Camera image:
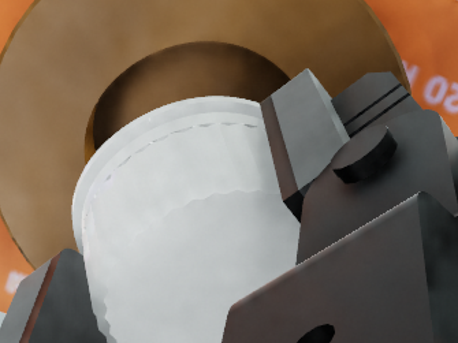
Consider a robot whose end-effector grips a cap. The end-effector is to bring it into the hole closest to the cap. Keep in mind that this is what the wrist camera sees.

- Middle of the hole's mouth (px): (199, 151)
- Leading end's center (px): (200, 208)
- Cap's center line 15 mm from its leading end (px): (217, 275)
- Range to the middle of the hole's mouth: 15.0 cm
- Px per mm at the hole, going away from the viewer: 6.5
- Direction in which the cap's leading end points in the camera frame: [-0.13, -0.49, 0.86]
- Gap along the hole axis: 26.3 mm
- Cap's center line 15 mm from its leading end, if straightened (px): (198, 251)
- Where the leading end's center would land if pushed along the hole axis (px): (203, 152)
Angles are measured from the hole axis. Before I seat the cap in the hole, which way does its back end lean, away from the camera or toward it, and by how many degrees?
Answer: Away from the camera, by 11 degrees.
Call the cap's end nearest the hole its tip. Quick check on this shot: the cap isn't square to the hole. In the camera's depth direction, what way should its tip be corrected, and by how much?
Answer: Away from the camera, 11°
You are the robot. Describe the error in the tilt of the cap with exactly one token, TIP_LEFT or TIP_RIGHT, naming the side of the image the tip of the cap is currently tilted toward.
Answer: TIP_LEFT
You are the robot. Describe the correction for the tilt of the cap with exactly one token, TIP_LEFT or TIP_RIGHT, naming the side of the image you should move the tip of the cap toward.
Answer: TIP_RIGHT
